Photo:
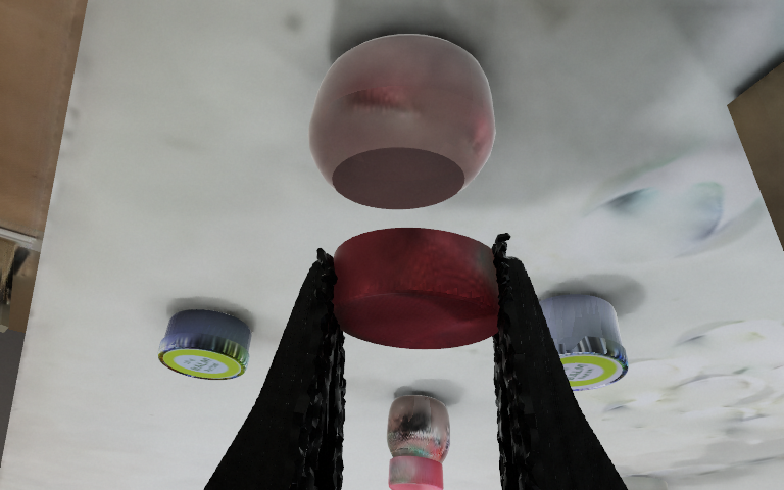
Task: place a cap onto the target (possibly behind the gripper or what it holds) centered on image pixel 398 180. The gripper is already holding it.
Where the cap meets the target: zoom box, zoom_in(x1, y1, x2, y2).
zoom_in(270, 100, 560, 390)
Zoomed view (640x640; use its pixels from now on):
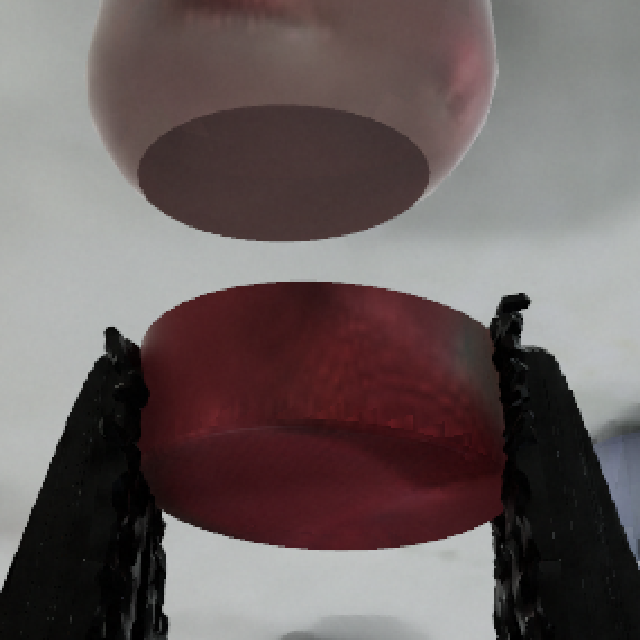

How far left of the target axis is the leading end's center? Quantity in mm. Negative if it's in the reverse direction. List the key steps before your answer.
Leading end at x=323, y=361, target at x=283, y=177
Gap along the axis ≈ 15.0 mm
Pushed straight on, it lands at x=326, y=235
Its miss has a component of 45.0 px right
Scale that way ≈ 10.17 px/mm
Offset = 45.0 / 10.17 = 4.4 mm
Final answer: -4.4

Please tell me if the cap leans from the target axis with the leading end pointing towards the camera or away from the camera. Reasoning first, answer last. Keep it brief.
If it were straight, the cap would be seen about 58° from end-on
It's seen about 62° from end-on
Its back end leans 62 - 58 = 4° away from the camera, so its leading end points towards the camera
Final answer: towards

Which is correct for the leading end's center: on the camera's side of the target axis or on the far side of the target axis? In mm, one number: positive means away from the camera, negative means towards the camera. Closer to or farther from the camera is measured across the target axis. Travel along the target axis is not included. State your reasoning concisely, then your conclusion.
Leading end at x=323, y=361, target at x=283, y=177
Gap along the axis ≈ 15.0 mm
Pushed straight on, it lands at x=326, y=235
Its miss has a component of 56.2 px away from the camera
Scale that way ≈ 6.44 px/mm
Offset = 56.2 / 6.44 = 8.7 mm
Final answer: +8.7

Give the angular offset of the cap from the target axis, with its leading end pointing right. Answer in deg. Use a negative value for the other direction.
0
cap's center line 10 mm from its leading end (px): x=320, y=459
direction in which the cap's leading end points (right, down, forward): [0.05, -0.87, 0.49]
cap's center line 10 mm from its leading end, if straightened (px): x=320, y=455
